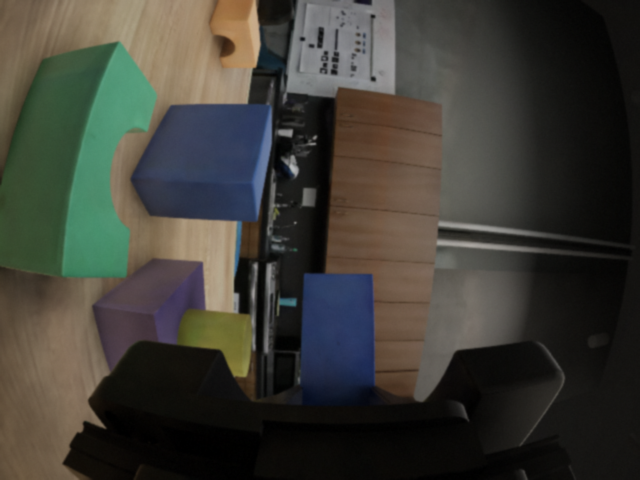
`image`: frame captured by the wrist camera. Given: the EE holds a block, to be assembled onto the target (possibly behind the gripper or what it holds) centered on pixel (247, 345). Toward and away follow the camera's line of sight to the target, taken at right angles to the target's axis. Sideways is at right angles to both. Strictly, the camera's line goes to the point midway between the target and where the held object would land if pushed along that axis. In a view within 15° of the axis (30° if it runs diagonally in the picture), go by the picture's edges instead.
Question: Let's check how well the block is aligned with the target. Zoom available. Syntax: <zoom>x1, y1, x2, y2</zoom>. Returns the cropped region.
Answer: <zoom>220, 220, 460, 460</zoom>
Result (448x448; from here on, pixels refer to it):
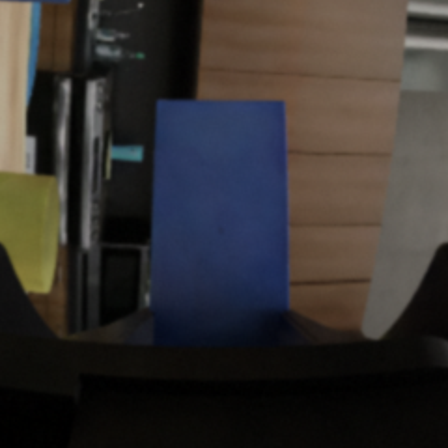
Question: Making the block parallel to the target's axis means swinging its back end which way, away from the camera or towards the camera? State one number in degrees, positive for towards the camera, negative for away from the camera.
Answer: -8
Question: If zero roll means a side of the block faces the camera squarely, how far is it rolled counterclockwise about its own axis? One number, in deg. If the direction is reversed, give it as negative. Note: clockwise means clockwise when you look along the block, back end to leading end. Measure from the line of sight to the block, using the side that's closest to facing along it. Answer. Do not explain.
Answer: -3
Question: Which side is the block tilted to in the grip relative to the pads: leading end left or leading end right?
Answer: Left
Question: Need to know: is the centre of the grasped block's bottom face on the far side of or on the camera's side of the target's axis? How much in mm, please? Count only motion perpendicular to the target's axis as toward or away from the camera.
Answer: Can't tell exactly from this view: probably between 0.0 mm and 18.0 mm to the far side. A closer look or another angle would help.
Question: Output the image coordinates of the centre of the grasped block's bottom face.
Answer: (162, 241)
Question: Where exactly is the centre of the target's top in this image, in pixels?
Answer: (51, 234)
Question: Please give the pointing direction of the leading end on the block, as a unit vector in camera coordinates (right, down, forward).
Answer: [-1.00, 0.00, 0.05]
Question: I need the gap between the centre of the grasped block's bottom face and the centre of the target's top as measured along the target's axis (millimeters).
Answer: 35.8
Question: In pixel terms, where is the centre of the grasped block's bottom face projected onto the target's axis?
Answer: (163, 241)
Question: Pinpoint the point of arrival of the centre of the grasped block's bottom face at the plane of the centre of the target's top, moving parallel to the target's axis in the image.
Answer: (53, 234)
